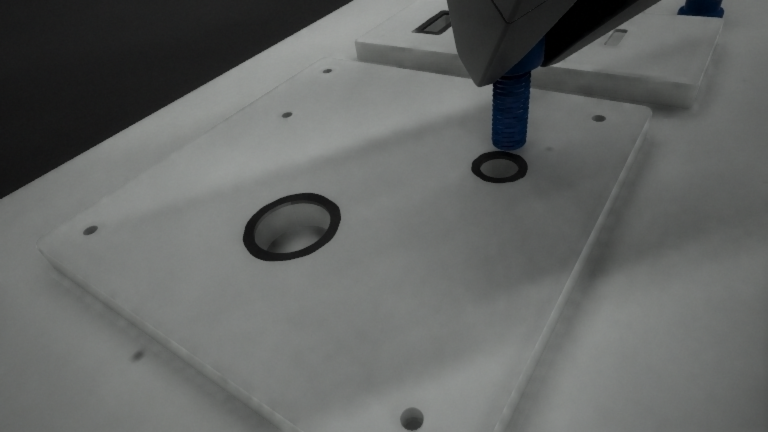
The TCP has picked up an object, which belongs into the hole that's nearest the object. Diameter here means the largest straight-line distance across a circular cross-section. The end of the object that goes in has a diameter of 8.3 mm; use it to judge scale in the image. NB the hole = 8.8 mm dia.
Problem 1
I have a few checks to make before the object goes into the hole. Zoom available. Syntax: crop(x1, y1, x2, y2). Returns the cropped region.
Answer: crop(410, 40, 560, 190)
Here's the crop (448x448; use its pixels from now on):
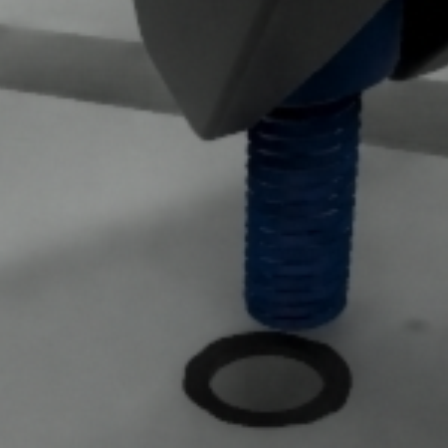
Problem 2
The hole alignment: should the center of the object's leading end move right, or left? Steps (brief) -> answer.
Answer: Leading end at (294,302), hole at (266,377)
Gap along the axis ≈ 0.5 mm
Pushed straight in, it lands at (294,307)
Its miss has a component of 25.5 px right
Scale that way ≈ 12.86 px/mm
Offset = 25.5 / 12.86 = 2.0 mm
=> Left
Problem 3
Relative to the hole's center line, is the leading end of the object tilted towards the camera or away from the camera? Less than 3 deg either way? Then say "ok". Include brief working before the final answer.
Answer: Leading end at (294,302)
10 mm back along its center line: (299,193)
If it were straight, that would be at (299,193)
The difference has a component of 0.4 px away from the camera
At about 6.31 px/mm, that's 0.4 / 6.31 = 0.1 mm
Its tail end leans asin(0.1 / 10) = 1° that way, so its leading end points towards the camera
=> ok
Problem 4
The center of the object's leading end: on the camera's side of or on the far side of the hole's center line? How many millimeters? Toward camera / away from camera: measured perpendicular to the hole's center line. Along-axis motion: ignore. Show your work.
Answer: Leading end at (294,302), hole at (266,377)
Gap along the axis ≈ 0.5 mm
Pushed straight in, it lands at (294,307)
Its miss has a component of 70.1 px away from the camera
Scale that way ≈ 7.07 px/mm
Offset = 70.1 / 7.07 = 9.9 mm
=> 9.9 mm to the far side
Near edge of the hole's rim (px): (264,412)
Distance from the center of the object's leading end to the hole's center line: 10.1 mm
